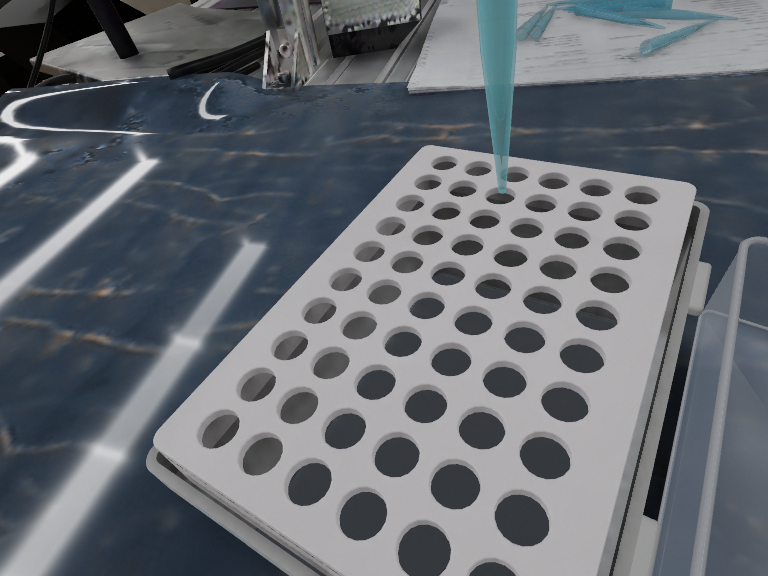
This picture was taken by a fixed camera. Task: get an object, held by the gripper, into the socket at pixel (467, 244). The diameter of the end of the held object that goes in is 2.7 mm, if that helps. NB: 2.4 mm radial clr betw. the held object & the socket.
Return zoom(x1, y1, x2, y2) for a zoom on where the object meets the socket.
zoom(390, 20, 630, 260)
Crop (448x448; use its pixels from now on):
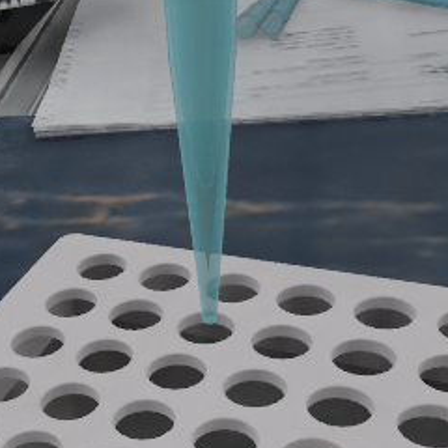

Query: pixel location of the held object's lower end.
(209, 319)

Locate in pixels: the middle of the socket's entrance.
(144, 418)

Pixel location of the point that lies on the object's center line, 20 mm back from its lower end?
(205, 163)

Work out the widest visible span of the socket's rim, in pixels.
62

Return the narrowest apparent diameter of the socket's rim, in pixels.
39

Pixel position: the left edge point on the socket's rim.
(113, 419)

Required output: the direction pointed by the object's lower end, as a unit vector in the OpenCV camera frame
[0.21, 0.65, 0.73]

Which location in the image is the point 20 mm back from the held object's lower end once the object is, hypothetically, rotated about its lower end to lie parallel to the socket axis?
(213, 155)

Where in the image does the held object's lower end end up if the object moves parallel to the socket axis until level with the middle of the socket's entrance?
(208, 396)

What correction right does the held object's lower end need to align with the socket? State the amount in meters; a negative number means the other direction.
-0.0080

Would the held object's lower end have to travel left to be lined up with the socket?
Yes

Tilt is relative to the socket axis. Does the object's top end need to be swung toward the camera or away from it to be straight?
The top end needs to be swung away from the camera.

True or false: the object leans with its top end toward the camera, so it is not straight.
True

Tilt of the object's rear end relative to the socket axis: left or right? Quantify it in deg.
2° left

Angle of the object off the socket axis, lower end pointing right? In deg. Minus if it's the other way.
2

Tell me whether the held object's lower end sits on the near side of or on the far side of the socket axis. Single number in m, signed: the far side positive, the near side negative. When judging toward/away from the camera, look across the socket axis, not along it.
0.0040

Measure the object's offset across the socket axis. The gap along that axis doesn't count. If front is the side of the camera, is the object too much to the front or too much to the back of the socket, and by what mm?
Too much to the back, 4.0 mm.
